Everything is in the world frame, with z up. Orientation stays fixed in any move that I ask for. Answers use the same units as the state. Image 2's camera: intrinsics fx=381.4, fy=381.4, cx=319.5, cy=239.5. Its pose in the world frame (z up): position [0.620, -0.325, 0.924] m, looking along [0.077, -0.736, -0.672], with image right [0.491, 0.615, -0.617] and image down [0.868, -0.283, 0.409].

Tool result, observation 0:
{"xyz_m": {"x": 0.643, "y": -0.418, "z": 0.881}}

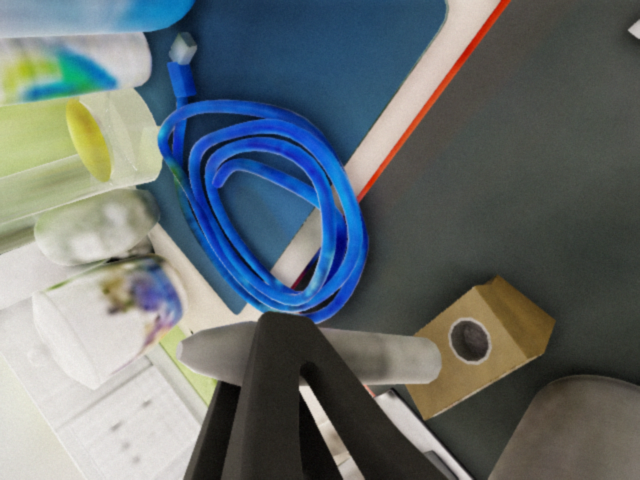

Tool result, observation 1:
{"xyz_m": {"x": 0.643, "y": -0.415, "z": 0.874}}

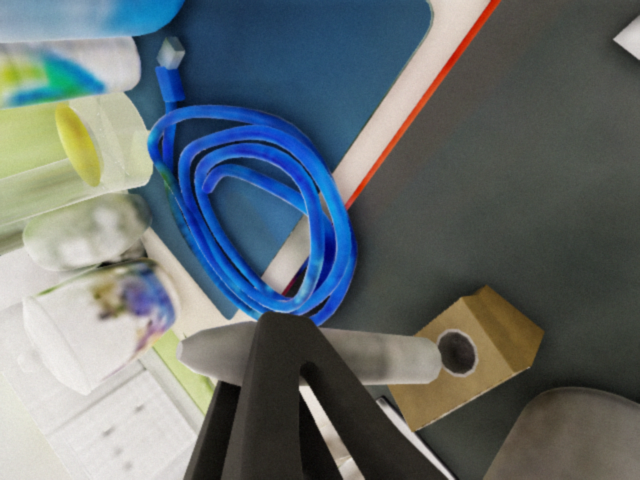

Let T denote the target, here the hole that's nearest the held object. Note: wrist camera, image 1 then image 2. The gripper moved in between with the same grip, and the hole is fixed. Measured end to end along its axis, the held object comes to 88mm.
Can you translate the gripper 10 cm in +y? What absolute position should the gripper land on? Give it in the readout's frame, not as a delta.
{"x": 0.643, "y": -0.315, "z": 0.874}
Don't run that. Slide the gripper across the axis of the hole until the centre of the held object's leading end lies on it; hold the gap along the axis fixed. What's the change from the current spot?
{"x": 0.001, "y": -0.002, "z": 0.000}
